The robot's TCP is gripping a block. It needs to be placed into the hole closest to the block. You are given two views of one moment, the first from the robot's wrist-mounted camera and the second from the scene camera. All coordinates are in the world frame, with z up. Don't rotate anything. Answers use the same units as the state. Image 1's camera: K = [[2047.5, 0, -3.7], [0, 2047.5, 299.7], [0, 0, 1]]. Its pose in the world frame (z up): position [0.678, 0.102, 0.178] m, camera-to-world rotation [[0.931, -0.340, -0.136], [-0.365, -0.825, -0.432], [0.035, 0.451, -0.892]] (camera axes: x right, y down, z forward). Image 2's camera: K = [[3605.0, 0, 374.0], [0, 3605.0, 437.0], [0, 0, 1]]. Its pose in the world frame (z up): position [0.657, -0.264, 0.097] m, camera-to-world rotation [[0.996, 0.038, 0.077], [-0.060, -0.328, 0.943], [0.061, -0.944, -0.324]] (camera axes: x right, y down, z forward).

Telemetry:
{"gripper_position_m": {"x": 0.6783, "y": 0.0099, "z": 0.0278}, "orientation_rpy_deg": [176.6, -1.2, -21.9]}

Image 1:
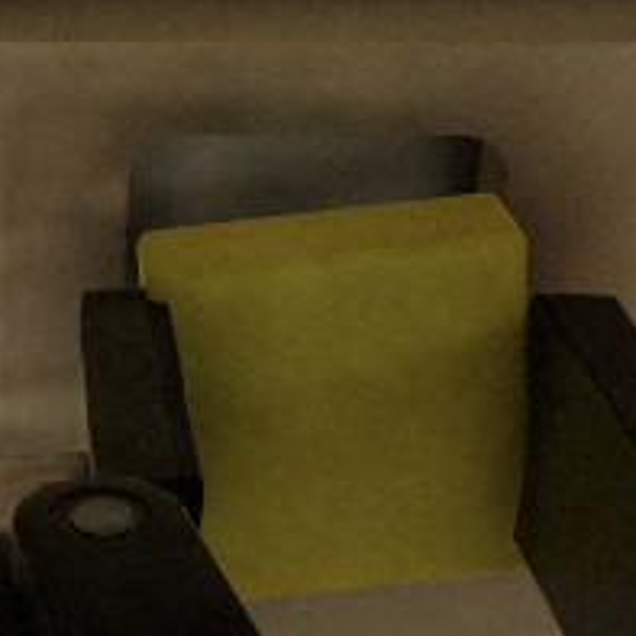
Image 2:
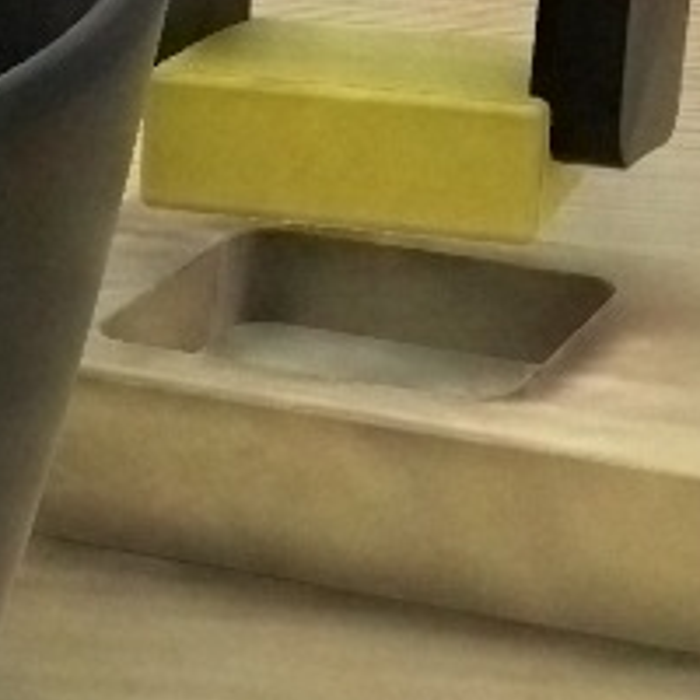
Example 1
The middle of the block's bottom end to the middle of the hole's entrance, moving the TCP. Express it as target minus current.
{"x": 0.0000, "y": 0.0003, "z": -0.0094}
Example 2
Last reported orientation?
[176.6, -1.2, -21.9]
